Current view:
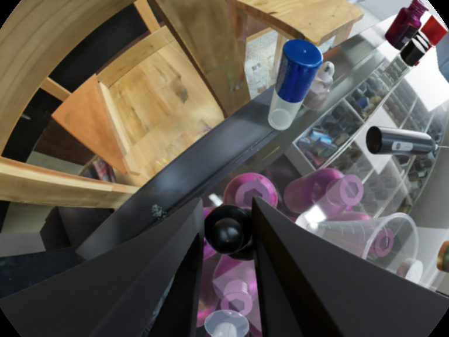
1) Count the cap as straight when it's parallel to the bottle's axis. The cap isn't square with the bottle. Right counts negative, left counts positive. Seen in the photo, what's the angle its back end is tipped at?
-4°

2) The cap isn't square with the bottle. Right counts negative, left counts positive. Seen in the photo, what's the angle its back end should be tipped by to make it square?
4°

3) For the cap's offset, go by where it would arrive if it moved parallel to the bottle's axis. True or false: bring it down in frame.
True

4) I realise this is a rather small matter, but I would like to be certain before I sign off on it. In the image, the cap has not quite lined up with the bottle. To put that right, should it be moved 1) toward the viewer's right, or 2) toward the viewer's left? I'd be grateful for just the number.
1

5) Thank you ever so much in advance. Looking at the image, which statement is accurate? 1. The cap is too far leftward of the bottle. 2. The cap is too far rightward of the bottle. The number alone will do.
1

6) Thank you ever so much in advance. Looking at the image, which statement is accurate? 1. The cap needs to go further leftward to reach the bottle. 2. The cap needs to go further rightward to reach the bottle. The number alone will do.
2
